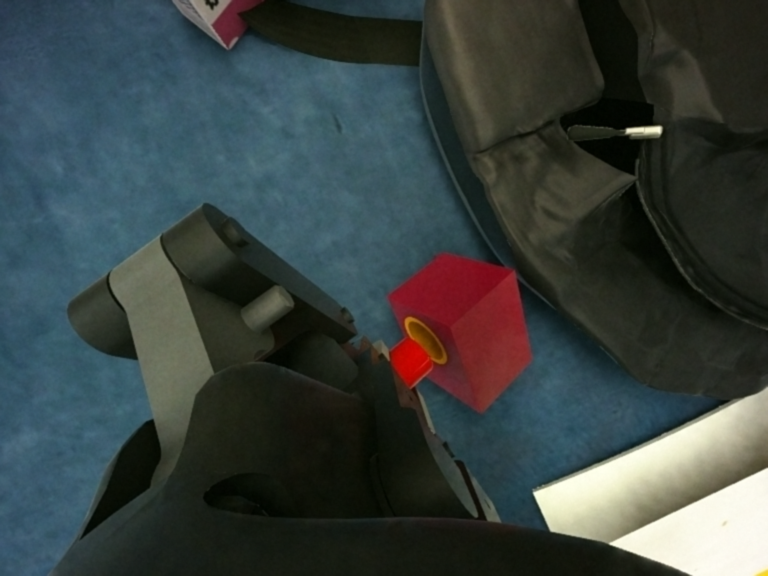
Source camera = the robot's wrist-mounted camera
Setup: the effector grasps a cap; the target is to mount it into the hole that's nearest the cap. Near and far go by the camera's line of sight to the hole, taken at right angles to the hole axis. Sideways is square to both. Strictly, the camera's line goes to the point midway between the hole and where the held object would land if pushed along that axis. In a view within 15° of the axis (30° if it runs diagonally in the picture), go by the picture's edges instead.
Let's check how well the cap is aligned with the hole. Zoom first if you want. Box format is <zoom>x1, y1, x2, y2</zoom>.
<zoom>360, 260, 490, 390</zoom>
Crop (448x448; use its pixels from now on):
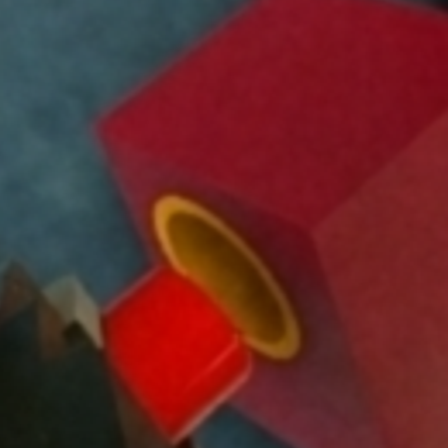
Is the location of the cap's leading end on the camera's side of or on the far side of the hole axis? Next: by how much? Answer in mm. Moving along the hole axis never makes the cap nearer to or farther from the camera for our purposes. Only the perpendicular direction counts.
10 mm to the camera's side
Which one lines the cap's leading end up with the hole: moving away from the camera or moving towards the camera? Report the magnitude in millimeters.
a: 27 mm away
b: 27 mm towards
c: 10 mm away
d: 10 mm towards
c
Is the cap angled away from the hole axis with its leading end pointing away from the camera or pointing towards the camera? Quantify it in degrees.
1° towards
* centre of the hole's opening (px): [223, 278]
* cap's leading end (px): [203, 319]
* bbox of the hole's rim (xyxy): [166, 211, 285, 343]
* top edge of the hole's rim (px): [168, 215]
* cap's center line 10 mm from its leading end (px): [144, 370]
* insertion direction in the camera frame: [0.75, -0.56, 0.36]
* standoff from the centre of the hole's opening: 10 mm
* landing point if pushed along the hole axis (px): [257, 271]
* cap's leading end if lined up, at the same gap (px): [172, 322]
